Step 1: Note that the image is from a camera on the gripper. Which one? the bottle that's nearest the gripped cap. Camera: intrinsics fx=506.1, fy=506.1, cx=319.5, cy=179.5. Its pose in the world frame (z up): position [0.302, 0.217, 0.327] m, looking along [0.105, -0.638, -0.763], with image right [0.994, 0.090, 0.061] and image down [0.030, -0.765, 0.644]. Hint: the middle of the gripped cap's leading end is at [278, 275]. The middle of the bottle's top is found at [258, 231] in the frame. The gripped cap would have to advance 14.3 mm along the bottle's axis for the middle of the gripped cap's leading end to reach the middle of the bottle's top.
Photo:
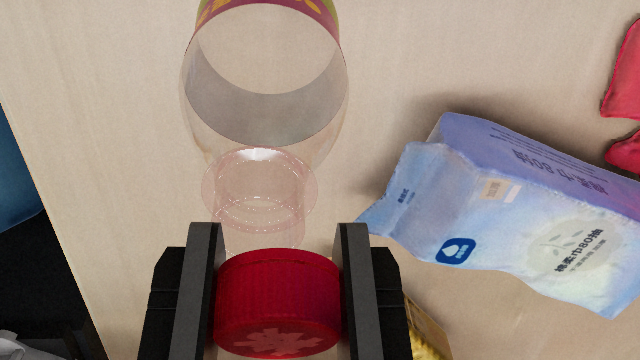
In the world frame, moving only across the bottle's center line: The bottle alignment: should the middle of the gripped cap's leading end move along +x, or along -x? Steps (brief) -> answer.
Move right ≈ -5.5 mm, along [1.00, 0.01, 0.00]
Move farther from the camera ≈ -0.3 mm, along [0.01, -1.00, 0.00]
x: -5.5 × 1.0 + -0.3 × 0.01 = -5.5 mm
=> -x
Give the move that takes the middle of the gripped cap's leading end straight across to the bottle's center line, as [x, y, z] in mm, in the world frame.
[-5.5, 0.3, 0.0]
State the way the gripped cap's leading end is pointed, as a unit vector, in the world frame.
[0.00, 0.26, -0.97]
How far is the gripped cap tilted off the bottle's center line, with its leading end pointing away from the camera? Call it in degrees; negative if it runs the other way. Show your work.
If it were straight, the gripped cap would be seen about 51° from end-on
It's seen about 66° from end-on
Its back end leans 66 - 51 = 15° farther from the camera, so its leading end points closer to the camera
=> -15
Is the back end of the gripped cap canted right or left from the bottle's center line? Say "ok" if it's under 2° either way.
ok
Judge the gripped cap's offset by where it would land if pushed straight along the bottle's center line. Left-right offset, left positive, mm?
-5.5 mm
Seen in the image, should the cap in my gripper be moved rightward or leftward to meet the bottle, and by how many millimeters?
Leftward, 5.5 mm
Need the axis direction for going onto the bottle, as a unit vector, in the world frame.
[0.00, 0.00, -1.00]
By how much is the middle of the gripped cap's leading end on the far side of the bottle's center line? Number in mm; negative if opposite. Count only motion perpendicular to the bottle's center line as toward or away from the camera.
0.3
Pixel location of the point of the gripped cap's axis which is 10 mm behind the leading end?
[278, 315]
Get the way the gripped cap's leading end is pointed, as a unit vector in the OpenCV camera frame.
[-0.03, -0.82, 0.57]
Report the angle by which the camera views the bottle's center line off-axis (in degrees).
46
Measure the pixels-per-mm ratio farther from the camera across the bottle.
2.7
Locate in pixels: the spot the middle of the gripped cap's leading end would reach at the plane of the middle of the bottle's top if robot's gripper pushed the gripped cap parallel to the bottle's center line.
[279, 232]
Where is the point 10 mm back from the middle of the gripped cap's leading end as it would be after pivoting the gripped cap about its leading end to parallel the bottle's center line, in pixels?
[278, 310]
